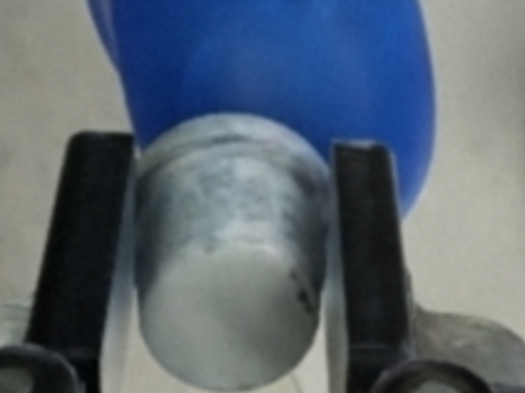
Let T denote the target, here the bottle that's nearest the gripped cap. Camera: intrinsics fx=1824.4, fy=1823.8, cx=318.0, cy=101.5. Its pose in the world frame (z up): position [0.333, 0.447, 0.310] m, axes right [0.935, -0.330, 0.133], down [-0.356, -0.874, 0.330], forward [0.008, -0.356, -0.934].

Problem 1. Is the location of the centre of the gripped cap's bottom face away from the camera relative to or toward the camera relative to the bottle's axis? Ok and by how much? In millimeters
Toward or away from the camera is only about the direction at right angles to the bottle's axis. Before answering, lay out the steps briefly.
Leading end at (230, 209), bottle at (301, 153)
Gap along the axis ≈ 4.9 mm
Pushed straight on, it lands at (226, 194)
Its miss has a component of 18.1 px away from the camera
Scale that way ≈ 7.74 px/mm
Offset = 18.1 / 7.74 = 2.3 mm
=> Away, 2.3 mm
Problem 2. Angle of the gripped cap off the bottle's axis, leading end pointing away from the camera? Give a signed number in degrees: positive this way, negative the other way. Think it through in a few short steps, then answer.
If it were straight, the gripped cap would be seen about 23° from end-on
It's seen about 28° from end-on
Its back end leans 28 - 23 = 5° away from the camera, so its leading end points toward the camera
=> -5
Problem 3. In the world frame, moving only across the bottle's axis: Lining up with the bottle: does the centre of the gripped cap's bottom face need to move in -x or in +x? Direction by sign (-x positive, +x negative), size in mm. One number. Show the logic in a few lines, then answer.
Move right ≈ 10.0 mm, along [1.00, -0.09, 0.00]
Move away from the camera ≈ -2.3 mm, along [-0.09, -1.00, 0.00]
x: 10.0 × 1.0 + -2.3 × -0.09 = 10.2 mm
=> -10.2
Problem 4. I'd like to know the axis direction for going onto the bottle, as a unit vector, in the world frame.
[0.00, 0.00, -1.00]
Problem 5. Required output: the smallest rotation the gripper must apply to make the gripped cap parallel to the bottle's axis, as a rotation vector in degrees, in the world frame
[-3, 7, 0]
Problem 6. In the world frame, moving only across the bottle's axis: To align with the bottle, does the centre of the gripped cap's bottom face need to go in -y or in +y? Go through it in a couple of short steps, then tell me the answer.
Move right ≈ 10.0 mm, along [1.00, -0.09, 0.00]
Move away from the camera ≈ -2.3 mm, along [-0.09, -1.00, 0.00]
y: 10.0 × -0.09 + -2.3 × -1.0 = 1.4 mm
=> +y
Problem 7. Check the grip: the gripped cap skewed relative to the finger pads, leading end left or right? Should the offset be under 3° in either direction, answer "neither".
neither
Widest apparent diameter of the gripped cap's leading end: 218 px
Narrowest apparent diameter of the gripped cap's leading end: 190 px
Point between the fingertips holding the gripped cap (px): (231, 204)
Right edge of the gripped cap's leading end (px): (335, 185)
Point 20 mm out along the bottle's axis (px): (324, 218)
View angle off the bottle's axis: 22°
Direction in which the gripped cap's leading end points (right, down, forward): [-0.04, -0.42, 0.91]
